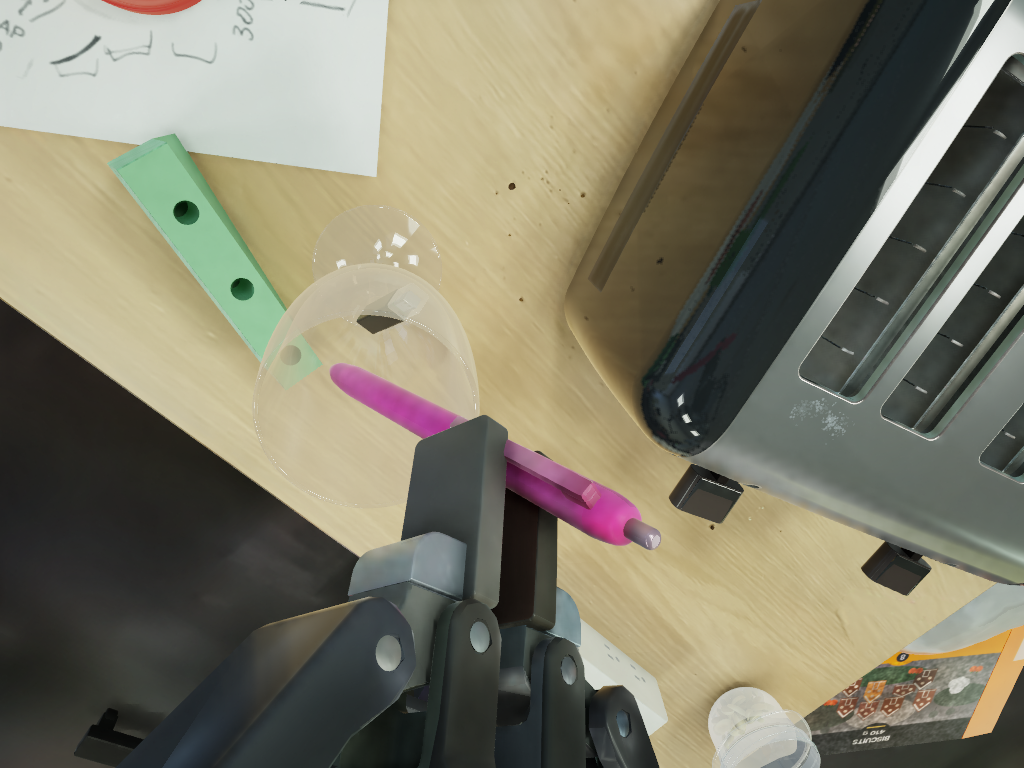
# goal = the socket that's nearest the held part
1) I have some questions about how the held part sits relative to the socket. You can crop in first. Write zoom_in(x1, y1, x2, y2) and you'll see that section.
zoom_in(140, 210, 400, 470)
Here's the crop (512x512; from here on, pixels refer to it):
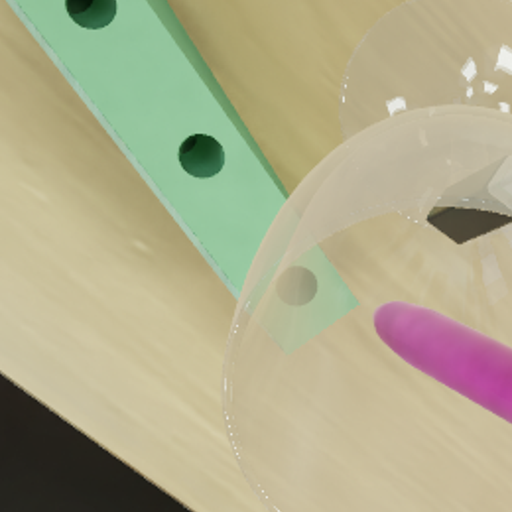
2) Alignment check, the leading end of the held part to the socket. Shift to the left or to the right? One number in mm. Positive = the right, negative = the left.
4.8
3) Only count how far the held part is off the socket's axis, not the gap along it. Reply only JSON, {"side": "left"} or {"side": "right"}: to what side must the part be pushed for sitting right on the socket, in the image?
{"side": "right"}
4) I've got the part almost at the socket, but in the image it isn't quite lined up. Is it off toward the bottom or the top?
top
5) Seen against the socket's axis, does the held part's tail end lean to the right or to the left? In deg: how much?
3° right
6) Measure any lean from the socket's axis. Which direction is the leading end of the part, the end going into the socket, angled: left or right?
left
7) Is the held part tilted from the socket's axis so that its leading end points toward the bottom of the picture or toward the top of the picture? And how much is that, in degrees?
5° down
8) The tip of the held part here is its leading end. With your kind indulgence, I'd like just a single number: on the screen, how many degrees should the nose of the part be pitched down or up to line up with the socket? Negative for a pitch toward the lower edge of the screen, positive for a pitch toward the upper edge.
+5°
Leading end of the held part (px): (380, 314)
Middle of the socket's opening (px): (201, 156)
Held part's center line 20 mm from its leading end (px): (429, 340)
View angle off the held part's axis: 25°
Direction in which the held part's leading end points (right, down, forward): [-0.59, -0.22, 0.77]
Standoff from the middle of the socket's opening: 144.5 mm
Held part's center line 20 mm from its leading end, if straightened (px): (424, 352)
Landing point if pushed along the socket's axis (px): (180, 144)
